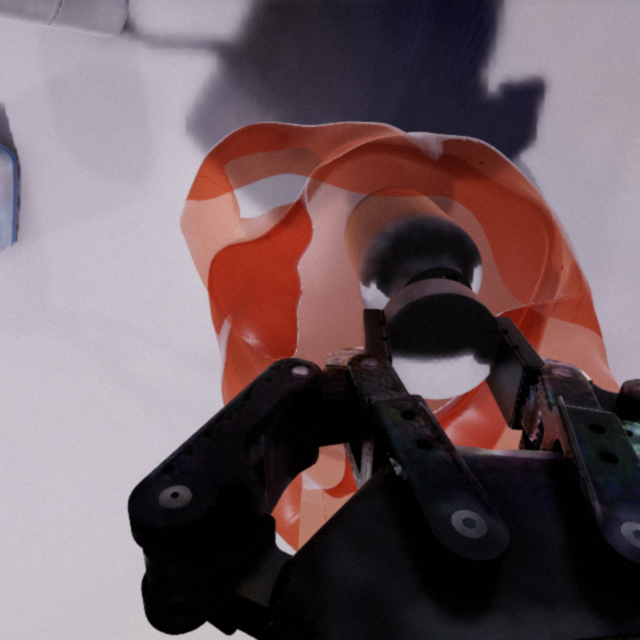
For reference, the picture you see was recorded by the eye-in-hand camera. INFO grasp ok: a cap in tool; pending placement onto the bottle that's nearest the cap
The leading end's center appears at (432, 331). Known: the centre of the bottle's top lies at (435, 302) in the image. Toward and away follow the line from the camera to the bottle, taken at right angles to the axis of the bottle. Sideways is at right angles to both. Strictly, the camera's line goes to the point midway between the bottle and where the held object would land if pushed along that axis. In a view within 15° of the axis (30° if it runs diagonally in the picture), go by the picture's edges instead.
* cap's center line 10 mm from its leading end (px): (437, 343)
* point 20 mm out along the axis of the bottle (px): (450, 325)

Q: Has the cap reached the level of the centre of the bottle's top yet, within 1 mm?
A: no
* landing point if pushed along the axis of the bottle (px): (414, 299)
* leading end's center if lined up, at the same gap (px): (455, 333)
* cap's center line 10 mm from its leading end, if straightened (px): (440, 345)

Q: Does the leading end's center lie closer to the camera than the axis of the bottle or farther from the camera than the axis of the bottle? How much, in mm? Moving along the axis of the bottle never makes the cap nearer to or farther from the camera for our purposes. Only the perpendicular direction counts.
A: closer, 6 mm

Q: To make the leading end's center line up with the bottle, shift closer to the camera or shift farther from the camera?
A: farther

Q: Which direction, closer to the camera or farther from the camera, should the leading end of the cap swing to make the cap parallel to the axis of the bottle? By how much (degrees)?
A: closer, 7°

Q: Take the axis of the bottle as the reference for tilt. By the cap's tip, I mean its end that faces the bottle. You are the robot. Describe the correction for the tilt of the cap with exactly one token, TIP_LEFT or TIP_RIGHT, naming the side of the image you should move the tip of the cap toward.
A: TIP_LEFT
